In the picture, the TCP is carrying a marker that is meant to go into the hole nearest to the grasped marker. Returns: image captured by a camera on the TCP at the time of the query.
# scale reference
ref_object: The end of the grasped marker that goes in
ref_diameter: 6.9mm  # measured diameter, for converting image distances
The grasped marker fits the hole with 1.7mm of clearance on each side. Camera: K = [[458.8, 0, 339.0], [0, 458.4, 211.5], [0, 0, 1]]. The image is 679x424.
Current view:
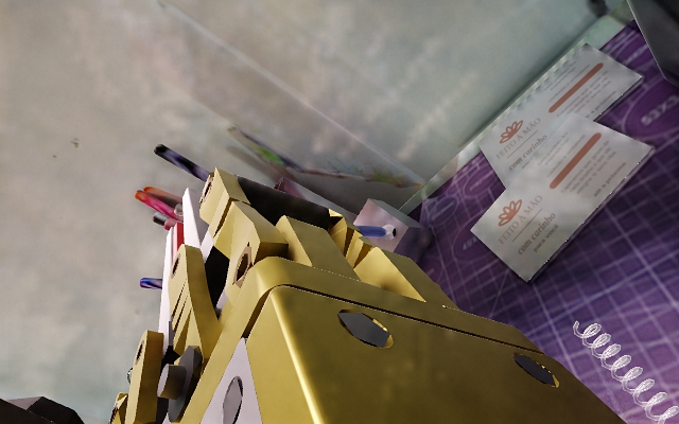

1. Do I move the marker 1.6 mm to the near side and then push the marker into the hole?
Not yet. That move goes the wrong way. Swing the marker's tail end 5 deg to the near side, pivoting on its leading end. Move the marker 1.6 mm to the far side. Then push it straight in.
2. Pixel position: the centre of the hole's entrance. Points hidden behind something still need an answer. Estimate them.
(388, 232)
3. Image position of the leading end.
(389, 232)
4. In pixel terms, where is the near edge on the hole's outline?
(396, 232)
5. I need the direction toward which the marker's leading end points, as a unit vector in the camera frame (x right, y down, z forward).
[0.53, 0.06, 0.85]
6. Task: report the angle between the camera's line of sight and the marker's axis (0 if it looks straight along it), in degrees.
26
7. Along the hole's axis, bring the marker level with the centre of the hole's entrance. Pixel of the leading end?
(390, 232)
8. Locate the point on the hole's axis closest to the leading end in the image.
(387, 232)
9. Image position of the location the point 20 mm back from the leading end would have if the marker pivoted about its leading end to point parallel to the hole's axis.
(378, 232)
